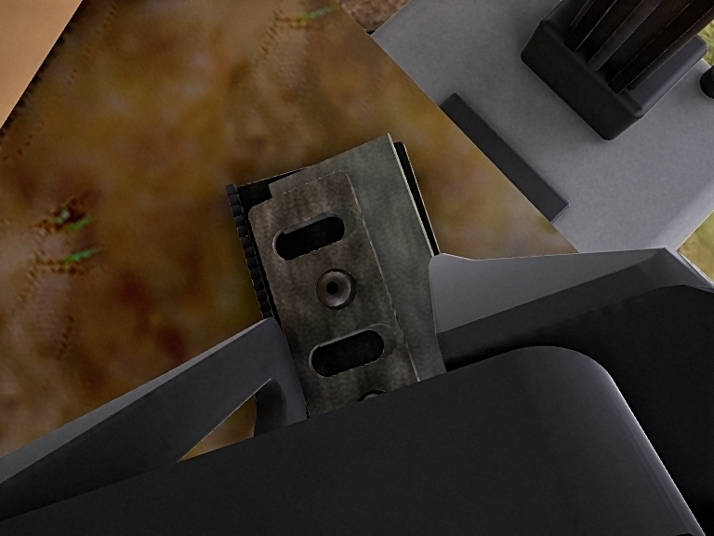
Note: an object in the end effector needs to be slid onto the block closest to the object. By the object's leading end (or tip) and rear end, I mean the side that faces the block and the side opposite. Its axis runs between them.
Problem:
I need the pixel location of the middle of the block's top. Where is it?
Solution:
(372, 345)
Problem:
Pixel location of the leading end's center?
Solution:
(377, 343)
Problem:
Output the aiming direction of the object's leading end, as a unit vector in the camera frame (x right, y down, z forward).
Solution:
[0.25, 0.12, 0.96]
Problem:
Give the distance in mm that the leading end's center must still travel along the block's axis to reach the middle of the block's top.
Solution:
Unclear from nearly end-on: roughly 2 to 17 mm. A side view would settle it.
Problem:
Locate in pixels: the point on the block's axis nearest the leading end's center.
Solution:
(375, 344)
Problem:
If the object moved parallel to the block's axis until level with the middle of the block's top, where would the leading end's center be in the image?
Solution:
(374, 344)
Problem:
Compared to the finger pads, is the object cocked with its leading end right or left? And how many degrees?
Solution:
0°
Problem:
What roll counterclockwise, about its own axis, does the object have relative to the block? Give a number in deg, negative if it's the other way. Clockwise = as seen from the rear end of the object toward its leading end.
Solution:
0
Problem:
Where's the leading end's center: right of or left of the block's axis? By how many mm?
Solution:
Right, 0.5 mm
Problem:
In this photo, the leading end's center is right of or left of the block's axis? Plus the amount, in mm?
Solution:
Right, 0.5 mm
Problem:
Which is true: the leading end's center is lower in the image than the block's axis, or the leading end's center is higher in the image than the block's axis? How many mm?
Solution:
Higher, 0.2 mm
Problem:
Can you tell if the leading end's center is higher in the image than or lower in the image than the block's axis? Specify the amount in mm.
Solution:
Higher, 0.2 mm
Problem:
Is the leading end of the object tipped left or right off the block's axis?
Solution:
Right
